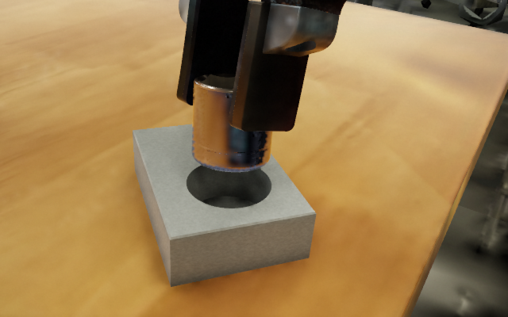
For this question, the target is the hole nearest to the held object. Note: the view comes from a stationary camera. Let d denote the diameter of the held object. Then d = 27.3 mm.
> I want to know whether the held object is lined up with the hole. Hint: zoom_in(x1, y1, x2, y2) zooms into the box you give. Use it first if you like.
zoom_in(150, 90, 330, 270)
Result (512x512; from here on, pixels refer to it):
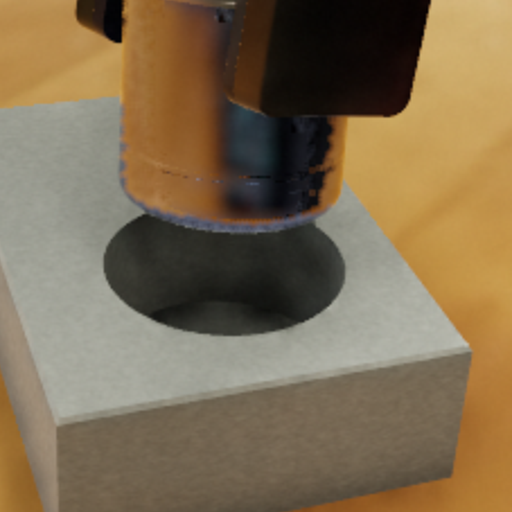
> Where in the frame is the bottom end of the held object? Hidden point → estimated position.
(229,197)
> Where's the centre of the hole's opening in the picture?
(225,262)
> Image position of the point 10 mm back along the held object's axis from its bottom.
(234,119)
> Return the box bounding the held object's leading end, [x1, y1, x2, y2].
[119, 160, 337, 238]
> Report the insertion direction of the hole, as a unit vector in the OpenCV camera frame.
[-0.07, 0.85, 0.52]
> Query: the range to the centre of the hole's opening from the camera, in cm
17.9 cm
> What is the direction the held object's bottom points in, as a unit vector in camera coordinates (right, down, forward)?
[-0.07, 0.94, 0.35]
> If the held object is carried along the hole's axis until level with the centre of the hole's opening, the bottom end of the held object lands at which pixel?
(226,254)
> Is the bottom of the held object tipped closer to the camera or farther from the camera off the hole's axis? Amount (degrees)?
closer, 11°
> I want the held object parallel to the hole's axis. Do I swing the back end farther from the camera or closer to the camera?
closer
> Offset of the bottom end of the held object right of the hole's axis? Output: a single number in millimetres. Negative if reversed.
0.1
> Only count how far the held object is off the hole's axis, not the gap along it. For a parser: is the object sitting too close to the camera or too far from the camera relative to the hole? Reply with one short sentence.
It is too far from the camera.
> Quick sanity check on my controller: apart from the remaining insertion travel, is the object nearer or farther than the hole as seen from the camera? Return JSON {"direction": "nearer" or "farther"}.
{"direction": "farther"}
